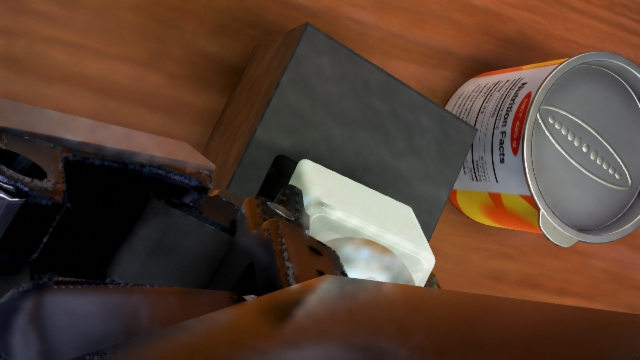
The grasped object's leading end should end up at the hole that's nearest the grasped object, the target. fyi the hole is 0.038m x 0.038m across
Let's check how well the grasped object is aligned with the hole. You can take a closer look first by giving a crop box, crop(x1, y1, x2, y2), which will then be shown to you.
crop(130, 70, 420, 360)
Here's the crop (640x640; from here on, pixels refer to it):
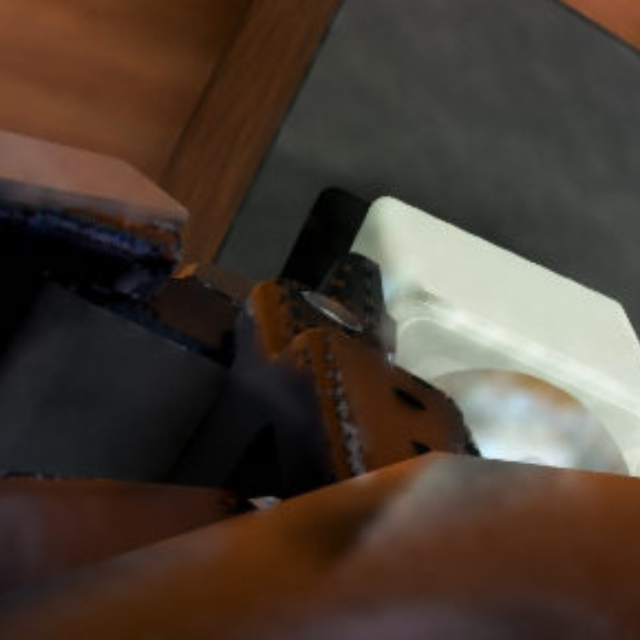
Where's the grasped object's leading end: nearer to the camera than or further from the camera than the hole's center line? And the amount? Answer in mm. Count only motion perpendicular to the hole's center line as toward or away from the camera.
further, 4.1 mm
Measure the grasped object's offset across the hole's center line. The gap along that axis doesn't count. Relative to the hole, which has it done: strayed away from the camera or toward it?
away
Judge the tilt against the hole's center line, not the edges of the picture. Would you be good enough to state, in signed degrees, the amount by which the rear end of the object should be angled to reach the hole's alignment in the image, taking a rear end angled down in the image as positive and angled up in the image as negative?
-10°
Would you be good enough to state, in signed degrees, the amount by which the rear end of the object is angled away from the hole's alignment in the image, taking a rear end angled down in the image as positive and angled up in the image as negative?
+10°
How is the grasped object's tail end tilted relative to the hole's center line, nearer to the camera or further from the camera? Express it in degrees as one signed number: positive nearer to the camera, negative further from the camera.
19
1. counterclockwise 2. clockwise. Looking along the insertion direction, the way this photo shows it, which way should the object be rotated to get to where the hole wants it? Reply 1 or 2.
2
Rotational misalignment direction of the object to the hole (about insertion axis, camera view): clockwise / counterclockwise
counterclockwise
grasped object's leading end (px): (445, 373)
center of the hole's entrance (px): (384, 372)
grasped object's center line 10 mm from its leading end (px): (449, 389)
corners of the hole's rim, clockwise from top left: (325, 179), (556, 304), (441, 558), (196, 446)
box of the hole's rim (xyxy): [196, 179, 556, 558]
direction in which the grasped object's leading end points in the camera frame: [-0.04, -0.11, 0.99]
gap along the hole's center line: 9.7 mm
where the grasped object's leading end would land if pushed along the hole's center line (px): (415, 365)
